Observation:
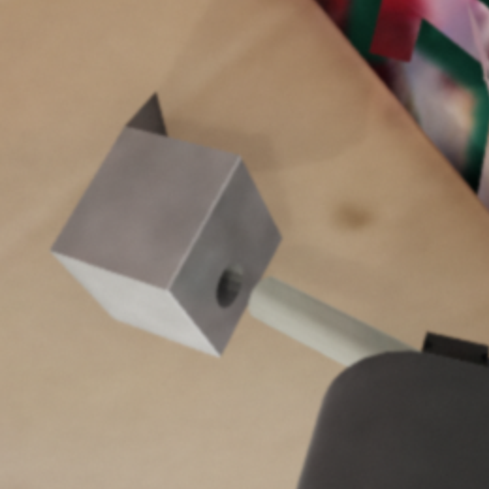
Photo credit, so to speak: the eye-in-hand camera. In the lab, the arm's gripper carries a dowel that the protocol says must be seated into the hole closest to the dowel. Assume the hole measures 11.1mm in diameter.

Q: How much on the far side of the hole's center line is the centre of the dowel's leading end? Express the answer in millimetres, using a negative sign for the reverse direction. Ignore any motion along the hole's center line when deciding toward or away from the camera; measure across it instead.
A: 4.8

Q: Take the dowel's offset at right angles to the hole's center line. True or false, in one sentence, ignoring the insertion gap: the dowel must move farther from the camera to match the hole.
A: False, it must not move farther from the camera.

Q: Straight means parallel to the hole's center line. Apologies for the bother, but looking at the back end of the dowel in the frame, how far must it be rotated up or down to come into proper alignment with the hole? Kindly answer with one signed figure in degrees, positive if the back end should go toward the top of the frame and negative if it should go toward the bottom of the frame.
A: +8°

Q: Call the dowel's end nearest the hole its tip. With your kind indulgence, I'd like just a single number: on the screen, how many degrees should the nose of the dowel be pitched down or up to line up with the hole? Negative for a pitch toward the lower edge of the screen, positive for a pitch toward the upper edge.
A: -8°
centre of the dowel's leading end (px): [259, 294]
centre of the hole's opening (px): [229, 285]
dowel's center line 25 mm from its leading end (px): [347, 340]
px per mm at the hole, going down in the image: 4.2
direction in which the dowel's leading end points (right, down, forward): [-0.79, -0.43, 0.43]
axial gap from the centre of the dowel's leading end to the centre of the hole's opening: 5.8 mm
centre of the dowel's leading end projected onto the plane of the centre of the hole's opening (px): [238, 288]
